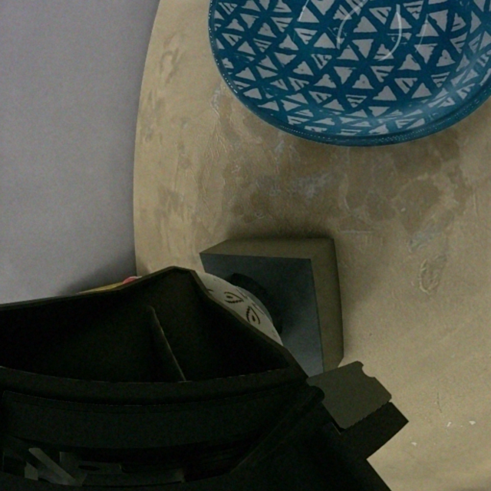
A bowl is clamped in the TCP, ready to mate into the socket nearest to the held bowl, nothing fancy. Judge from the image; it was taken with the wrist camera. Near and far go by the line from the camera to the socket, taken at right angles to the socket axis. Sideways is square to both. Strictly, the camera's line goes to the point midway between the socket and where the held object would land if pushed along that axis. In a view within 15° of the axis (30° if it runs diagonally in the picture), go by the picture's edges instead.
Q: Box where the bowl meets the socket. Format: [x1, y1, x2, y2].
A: [180, 220, 330, 370]
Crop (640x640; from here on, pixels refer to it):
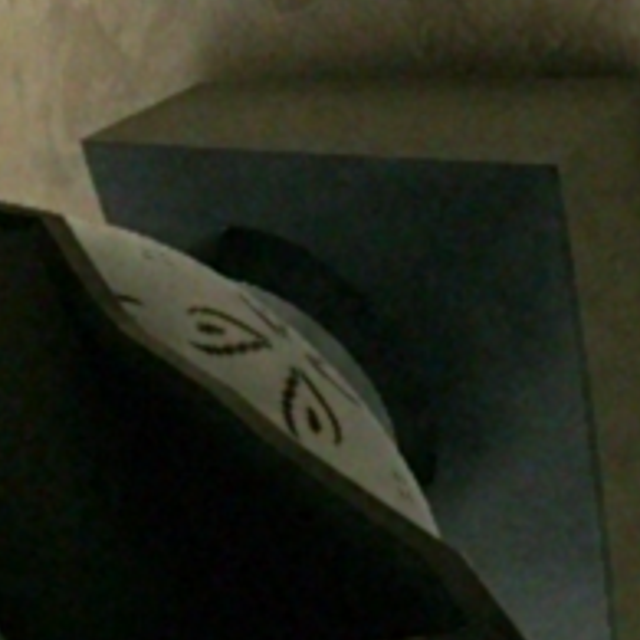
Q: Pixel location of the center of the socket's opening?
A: (293, 383)
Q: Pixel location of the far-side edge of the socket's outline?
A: (226, 435)
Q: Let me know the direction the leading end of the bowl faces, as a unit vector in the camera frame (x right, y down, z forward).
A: [0.59, -0.39, 0.71]
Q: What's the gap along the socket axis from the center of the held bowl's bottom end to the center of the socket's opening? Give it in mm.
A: 10.3 mm
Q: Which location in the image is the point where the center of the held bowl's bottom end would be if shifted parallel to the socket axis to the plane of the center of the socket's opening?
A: (312, 372)
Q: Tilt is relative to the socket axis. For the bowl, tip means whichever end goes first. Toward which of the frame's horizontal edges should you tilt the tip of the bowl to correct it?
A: Toward the bottom edge
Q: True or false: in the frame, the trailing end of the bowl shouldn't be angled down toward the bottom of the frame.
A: True
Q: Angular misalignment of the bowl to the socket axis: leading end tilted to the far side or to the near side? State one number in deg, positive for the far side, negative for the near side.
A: 3
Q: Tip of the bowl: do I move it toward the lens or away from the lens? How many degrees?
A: Toward the lens, 3°
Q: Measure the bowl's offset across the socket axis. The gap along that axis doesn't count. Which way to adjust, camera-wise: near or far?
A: Far.
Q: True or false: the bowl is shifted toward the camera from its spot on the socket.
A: True
